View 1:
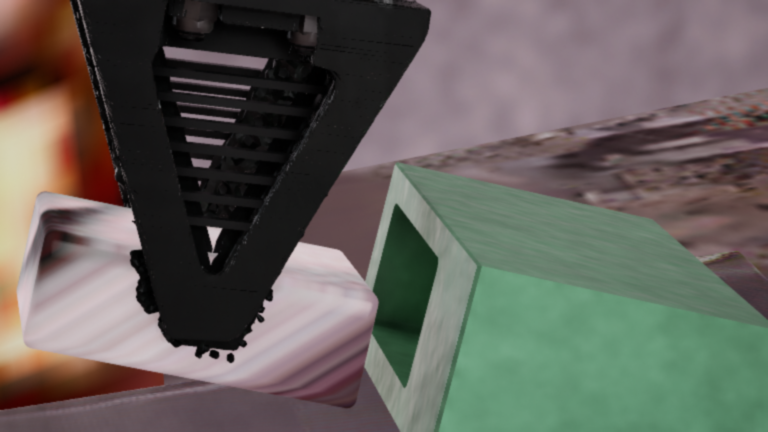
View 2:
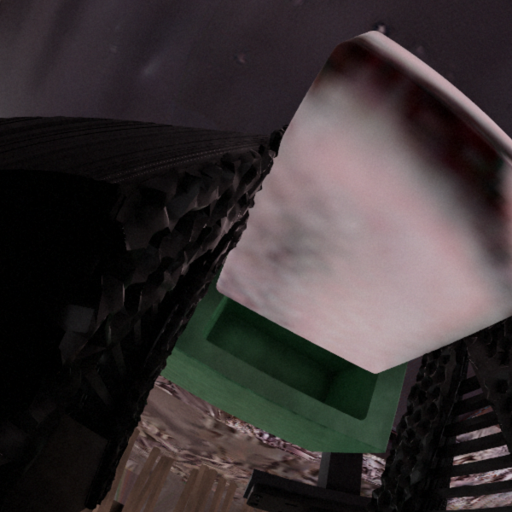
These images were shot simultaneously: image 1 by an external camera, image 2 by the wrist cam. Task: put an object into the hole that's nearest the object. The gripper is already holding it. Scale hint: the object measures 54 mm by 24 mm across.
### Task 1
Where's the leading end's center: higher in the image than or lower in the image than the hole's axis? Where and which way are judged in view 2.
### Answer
higher

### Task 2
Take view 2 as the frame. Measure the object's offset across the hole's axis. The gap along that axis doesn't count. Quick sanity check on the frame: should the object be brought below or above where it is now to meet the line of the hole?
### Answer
Below

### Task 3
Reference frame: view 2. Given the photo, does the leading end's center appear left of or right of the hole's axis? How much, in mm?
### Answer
left, 2 mm

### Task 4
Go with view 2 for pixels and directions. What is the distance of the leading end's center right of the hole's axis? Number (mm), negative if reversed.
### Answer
-2

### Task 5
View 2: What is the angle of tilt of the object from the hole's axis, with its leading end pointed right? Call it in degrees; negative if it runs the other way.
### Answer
-1

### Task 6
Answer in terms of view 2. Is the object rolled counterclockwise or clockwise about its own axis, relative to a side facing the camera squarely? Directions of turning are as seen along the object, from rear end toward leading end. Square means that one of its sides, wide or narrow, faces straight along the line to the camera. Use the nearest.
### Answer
counterclockwise

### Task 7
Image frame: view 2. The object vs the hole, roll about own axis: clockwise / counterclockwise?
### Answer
counterclockwise

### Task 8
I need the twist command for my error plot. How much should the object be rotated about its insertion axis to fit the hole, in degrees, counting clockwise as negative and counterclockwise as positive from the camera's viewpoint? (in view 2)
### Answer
-3°

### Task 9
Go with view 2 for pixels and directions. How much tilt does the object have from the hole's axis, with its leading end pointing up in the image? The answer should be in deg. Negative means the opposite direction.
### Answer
-1
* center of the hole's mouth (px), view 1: [400, 292]
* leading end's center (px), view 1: [350, 327]
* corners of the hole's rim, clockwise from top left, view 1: [395, 201], [439, 259], [405, 390], [364, 321]
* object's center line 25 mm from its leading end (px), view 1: [233, 304]
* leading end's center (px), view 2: [311, 304]
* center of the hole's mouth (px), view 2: [303, 345]
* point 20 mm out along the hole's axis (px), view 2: [332, 324]
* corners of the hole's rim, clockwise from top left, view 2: [243, 265], [385, 350], [364, 422], [199, 335]
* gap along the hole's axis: 10 mm
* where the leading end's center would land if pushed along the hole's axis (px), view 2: [299, 315]
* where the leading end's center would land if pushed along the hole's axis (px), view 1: [393, 336]
